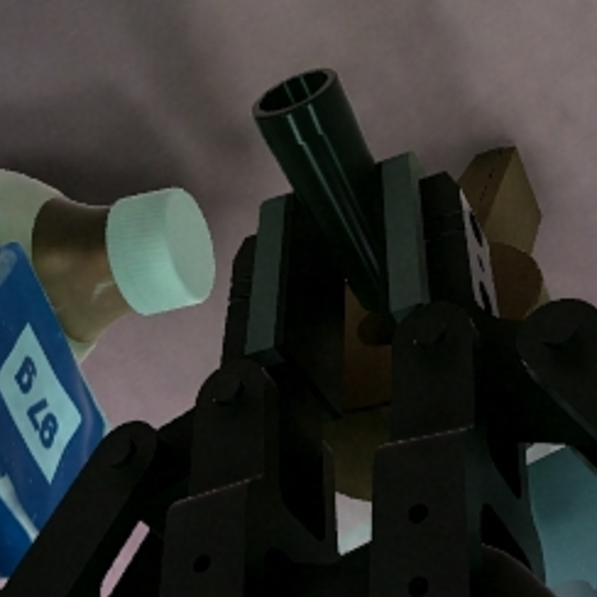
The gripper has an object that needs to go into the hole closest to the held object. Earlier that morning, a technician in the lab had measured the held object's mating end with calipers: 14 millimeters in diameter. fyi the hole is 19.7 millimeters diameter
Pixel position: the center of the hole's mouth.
(400, 317)
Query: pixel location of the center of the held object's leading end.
(390, 291)
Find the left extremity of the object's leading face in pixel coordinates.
(360, 306)
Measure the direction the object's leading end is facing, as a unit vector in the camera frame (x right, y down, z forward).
[0.39, 0.79, 0.48]
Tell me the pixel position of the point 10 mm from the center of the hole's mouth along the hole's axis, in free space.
(382, 276)
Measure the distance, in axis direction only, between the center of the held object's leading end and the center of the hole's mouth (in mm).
13
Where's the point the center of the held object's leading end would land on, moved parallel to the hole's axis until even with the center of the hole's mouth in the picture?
(415, 345)
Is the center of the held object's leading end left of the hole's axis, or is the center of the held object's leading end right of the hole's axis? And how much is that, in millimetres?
0 mm
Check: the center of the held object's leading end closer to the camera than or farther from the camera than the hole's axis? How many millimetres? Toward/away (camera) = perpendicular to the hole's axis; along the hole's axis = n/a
14 mm closer
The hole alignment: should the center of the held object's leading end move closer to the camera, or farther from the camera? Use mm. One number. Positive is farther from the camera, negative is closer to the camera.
14
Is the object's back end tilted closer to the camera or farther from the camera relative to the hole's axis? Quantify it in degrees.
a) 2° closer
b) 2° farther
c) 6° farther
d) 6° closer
d
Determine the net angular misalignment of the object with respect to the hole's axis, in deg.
6
